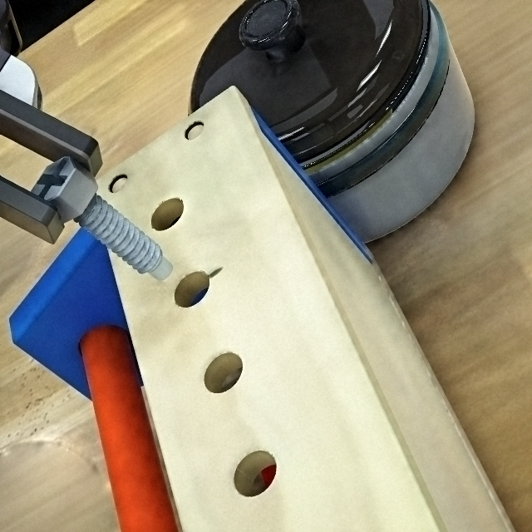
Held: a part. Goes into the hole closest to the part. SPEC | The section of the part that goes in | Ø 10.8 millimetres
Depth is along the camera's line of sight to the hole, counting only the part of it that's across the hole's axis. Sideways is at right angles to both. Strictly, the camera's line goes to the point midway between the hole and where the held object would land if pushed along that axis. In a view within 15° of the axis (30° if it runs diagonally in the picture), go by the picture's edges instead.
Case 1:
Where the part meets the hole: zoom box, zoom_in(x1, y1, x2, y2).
zoom_in(50, 190, 240, 380)
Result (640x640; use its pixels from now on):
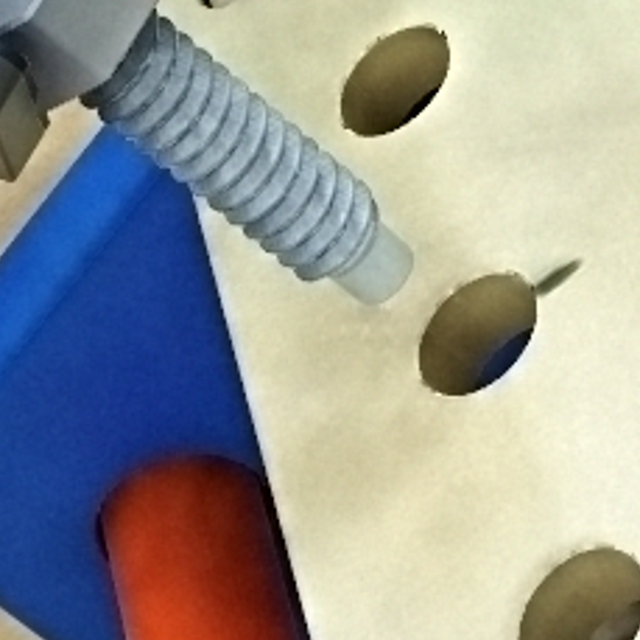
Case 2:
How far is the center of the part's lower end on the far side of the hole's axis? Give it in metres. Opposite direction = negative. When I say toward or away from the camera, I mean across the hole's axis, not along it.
-0.0062
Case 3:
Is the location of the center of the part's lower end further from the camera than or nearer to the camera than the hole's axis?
nearer
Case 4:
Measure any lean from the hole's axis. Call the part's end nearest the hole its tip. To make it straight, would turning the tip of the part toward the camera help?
No
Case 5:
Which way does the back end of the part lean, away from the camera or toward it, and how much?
Away from the camera, 8 degrees.
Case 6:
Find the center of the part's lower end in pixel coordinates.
(388, 276)
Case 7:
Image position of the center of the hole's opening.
(475, 332)
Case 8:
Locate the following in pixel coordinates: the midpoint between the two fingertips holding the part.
(84, 10)
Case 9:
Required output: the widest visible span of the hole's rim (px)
143
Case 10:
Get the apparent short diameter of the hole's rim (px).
94
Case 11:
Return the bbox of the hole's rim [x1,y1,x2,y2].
[416, 272, 535, 394]
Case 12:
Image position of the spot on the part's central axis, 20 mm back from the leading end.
(246, 161)
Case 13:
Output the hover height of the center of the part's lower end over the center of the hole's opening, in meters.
0.0185
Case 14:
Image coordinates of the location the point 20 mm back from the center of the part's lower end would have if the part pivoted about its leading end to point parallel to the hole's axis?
(266, 163)
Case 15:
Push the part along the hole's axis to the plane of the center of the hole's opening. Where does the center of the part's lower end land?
(492, 374)
